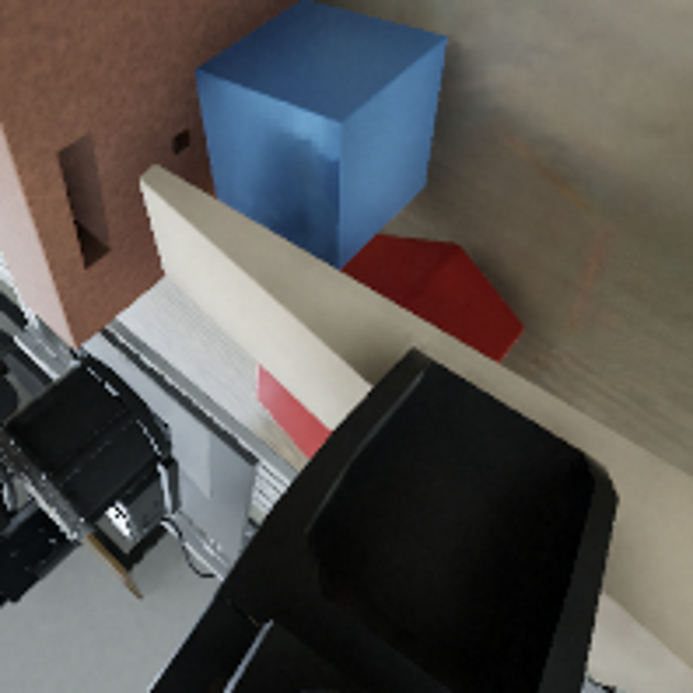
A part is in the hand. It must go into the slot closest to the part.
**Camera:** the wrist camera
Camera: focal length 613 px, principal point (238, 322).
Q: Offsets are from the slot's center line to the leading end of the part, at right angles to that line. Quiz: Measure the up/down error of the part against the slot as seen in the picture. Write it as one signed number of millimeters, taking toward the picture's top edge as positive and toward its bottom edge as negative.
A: +5 mm
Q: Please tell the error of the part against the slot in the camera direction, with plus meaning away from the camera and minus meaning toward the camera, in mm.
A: +2 mm
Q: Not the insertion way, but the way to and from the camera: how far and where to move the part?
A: 2 mm closer to the camera
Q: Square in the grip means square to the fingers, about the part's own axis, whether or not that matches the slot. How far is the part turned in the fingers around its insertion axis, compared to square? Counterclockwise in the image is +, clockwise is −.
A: 8°
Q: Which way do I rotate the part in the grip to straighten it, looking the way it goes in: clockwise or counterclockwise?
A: clockwise
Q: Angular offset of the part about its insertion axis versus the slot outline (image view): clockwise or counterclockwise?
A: counterclockwise
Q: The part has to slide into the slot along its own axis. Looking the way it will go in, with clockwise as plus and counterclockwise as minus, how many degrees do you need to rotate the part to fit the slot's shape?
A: +8°
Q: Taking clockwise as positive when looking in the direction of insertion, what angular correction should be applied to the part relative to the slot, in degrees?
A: 8°
